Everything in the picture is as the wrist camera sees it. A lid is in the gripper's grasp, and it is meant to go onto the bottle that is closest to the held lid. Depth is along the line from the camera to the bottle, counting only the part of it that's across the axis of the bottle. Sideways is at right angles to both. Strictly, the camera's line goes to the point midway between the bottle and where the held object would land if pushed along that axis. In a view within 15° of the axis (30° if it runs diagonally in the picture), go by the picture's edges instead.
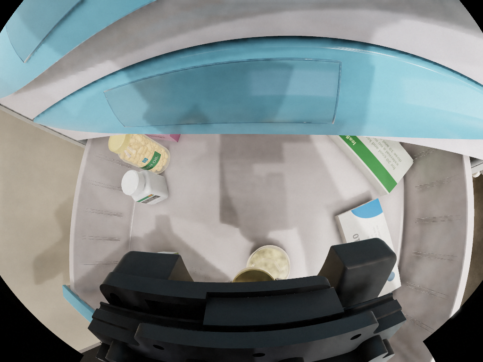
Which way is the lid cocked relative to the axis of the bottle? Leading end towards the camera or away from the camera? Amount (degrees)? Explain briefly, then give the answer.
Leading end at (253, 287)
10 mm back along its center line: (253, 290)
If it were straight, that would be at (251, 290)
The difference has a component of 1.3 px towards the camera
At about 1.12 px/mm, that's 1.3 / 1.12 = 1.2 mm
Its back end leans asin(1.2 / 10) = 7° that way, so its leading end points away from the camera
Final answer: 7 degrees away
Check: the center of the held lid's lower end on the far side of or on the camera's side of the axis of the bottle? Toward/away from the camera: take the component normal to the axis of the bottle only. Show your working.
Leading end at (253, 287), bottle at (265, 274)
Gap along the axis ≈ 24.9 mm
Pushed straight on, it lands at (258, 279)
Its miss has a component of 7.5 px away from the camera
Scale that way ≈ 0.97 px/mm
Offset = 7.5 / 0.97 = 7.7 mm
Final answer: Far side
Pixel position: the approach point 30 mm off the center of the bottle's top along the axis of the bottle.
(260, 283)
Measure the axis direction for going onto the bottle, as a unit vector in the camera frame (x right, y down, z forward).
[0.24, 0.21, 0.95]
